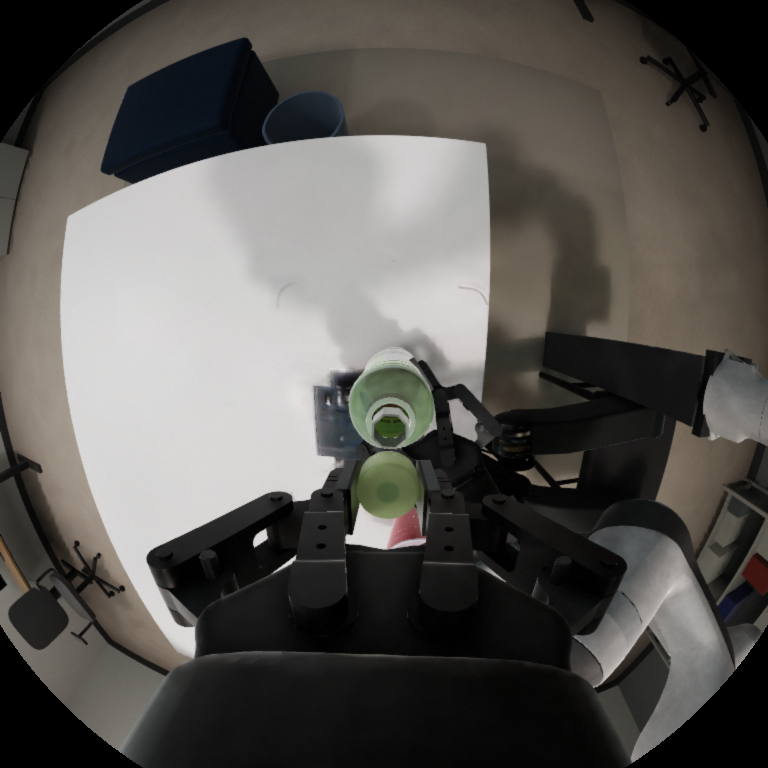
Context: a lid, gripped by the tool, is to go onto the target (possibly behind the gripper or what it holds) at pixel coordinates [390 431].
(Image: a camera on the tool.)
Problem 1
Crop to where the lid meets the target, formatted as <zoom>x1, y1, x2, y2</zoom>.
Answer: <zoom>290, 370, 450, 530</zoom>
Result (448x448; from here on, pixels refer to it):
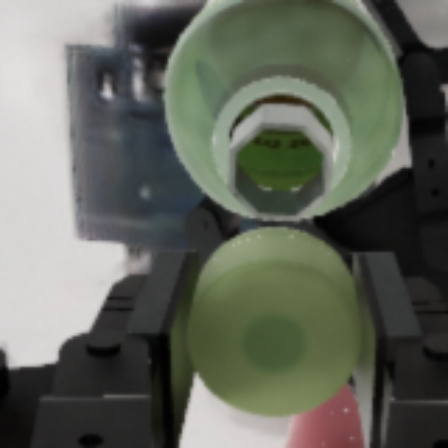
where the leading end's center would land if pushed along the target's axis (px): [279, 222]
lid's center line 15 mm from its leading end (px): [274, 336]
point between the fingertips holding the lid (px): [275, 316]
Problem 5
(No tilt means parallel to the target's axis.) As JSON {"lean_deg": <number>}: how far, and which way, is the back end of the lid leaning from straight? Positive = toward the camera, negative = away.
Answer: {"lean_deg": 8}
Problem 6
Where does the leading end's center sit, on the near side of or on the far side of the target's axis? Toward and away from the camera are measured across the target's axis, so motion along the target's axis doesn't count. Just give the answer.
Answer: far side
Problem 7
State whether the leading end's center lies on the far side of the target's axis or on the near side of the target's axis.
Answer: far side
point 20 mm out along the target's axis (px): [278, 209]
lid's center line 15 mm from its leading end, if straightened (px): [273, 347]
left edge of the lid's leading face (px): [194, 299]
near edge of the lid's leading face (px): [279, 227]
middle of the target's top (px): [280, 173]
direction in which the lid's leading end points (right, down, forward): [0.03, -0.07, 1.00]
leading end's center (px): [275, 303]
